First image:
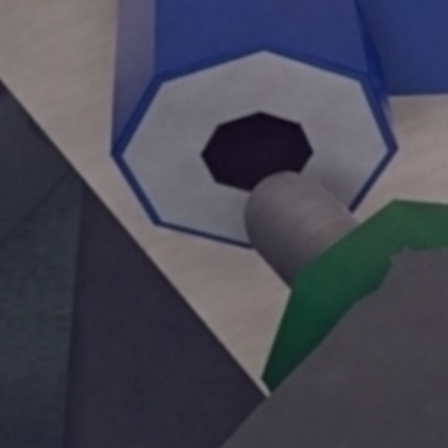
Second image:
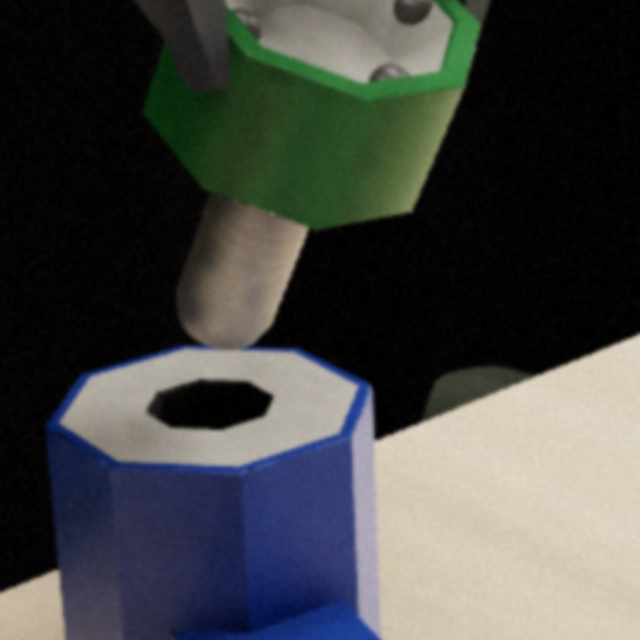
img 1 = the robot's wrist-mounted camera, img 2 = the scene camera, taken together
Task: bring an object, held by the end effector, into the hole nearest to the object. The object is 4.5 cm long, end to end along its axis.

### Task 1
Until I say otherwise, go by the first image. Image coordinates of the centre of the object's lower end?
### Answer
(276, 205)
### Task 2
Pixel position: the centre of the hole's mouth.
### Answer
(257, 153)
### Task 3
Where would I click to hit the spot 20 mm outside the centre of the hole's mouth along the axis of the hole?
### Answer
(266, 268)
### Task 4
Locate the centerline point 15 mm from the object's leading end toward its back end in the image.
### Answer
(334, 264)
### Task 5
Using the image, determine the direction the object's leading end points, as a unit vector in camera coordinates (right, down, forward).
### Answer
[-0.52, -0.33, 0.79]
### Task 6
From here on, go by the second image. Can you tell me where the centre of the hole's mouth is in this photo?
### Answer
(210, 403)
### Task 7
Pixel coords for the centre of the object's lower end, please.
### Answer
(218, 322)
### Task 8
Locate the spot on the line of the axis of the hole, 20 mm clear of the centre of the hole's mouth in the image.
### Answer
(199, 243)
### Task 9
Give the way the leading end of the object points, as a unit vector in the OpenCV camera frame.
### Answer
[-0.26, 0.72, 0.64]
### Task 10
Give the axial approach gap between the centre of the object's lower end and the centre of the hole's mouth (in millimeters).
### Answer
11 mm
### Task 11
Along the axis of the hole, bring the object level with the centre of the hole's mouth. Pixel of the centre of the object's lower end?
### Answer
(223, 408)
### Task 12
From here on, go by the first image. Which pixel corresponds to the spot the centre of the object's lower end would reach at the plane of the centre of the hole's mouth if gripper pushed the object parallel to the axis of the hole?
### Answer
(271, 146)
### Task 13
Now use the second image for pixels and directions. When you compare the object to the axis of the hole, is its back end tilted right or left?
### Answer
Right
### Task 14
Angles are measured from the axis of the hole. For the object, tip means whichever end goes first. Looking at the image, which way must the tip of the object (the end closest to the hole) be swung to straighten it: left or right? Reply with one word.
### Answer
right
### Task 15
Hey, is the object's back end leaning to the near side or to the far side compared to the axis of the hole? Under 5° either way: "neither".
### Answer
Near side
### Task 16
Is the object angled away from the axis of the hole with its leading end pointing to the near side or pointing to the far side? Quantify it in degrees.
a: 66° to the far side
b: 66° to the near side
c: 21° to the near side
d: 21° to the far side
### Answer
d
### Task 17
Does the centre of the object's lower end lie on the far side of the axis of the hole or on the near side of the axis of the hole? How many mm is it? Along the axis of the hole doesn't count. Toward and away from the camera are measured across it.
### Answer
Near side, 2 mm
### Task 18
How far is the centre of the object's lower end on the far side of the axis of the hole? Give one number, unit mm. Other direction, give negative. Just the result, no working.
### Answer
-2
